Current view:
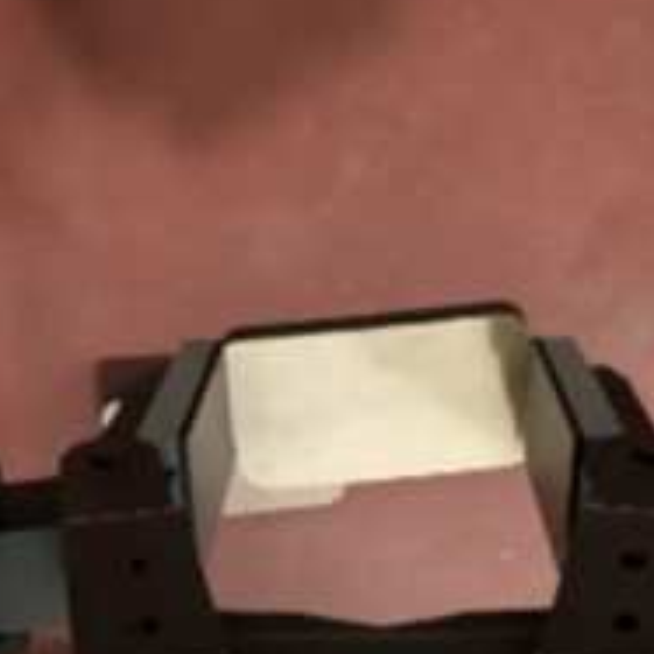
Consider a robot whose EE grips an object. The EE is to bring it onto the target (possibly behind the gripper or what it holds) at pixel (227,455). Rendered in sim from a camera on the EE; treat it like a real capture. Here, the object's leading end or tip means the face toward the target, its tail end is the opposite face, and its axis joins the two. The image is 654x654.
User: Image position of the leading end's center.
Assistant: (379, 390)

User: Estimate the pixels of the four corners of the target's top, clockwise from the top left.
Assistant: (99, 400), (346, 379), (345, 501), (113, 526)

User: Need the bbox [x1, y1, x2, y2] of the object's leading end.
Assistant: [215, 296, 531, 471]

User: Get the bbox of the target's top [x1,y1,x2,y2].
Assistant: [99, 379, 346, 526]

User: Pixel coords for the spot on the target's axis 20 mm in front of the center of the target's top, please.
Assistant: (243, 511)

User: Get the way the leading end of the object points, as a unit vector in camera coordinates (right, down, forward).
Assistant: [-0.01, -0.37, 0.93]

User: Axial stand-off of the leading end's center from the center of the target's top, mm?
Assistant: 33.5 mm

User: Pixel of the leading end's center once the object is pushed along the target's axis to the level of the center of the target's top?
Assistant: (330, 310)

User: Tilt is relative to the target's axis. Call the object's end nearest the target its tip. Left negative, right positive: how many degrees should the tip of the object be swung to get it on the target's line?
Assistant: -17°

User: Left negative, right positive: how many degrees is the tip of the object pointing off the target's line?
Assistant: 17°

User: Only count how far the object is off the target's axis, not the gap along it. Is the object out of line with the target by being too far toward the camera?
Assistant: Yes

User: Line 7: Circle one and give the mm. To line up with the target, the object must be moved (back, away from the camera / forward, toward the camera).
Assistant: Back, away from the camera, 21.4 mm

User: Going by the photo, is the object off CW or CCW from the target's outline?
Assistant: It's off 9° CCW.

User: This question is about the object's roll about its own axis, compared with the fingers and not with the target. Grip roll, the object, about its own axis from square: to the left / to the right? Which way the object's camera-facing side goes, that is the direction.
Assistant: Left

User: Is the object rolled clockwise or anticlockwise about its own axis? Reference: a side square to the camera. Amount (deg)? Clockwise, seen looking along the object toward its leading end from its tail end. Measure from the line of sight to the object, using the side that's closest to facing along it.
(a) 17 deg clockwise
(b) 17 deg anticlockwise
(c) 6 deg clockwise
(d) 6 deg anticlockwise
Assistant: d

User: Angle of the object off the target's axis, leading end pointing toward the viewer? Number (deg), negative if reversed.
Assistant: 2
